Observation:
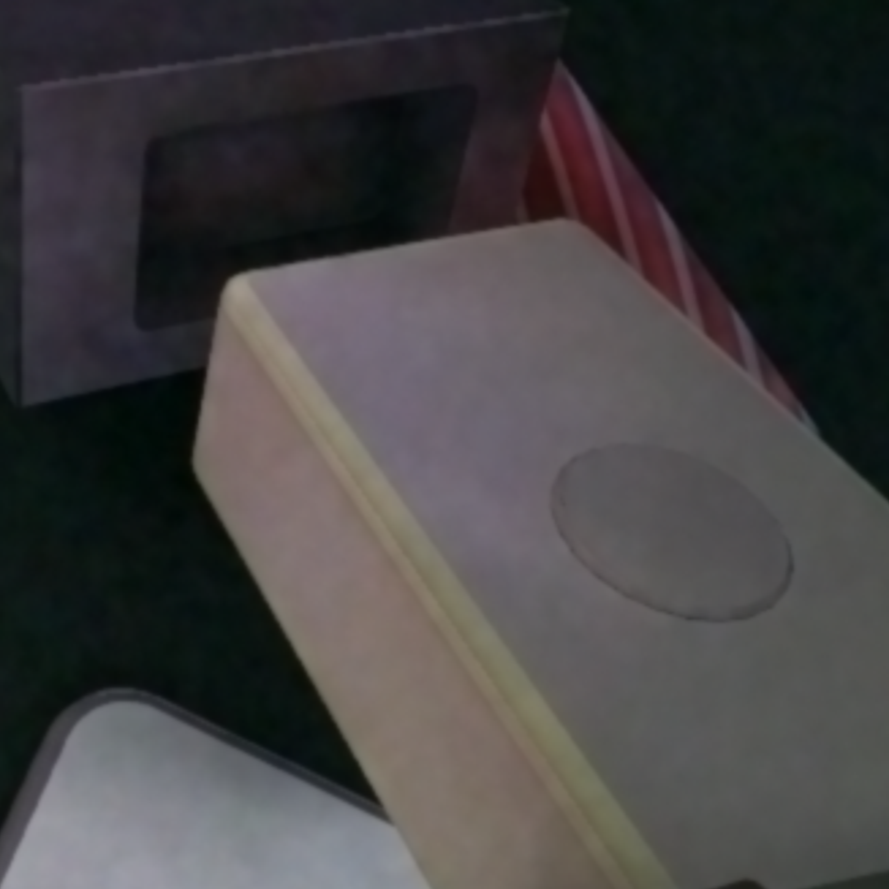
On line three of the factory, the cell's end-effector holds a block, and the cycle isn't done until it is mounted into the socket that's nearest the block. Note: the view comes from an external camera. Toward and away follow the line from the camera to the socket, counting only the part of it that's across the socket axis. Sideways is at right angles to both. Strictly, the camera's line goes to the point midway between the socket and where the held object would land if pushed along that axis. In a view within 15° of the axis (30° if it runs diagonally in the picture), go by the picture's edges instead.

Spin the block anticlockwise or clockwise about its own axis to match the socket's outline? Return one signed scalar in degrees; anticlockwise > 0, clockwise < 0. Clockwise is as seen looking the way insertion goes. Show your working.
Across its leading end, its midline runs from (201,365) to (538,304)
Matched to the socket, that would run from (200,368) to (539,301)
So it's rolled about 1° clockwise
So: 1
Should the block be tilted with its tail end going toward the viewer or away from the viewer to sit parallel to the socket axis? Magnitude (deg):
toward, 2 degrees
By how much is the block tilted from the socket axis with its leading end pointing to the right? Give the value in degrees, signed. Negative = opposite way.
4
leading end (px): (376,333)
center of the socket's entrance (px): (305,208)
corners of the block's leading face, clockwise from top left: (218,263), (574,208), (505,391), (185,455)
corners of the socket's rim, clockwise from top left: (145,133), (482,80), (438,271), (132,334)
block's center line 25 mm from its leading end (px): (528,529)
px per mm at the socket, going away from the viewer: 7.0
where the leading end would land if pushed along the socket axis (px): (274,223)
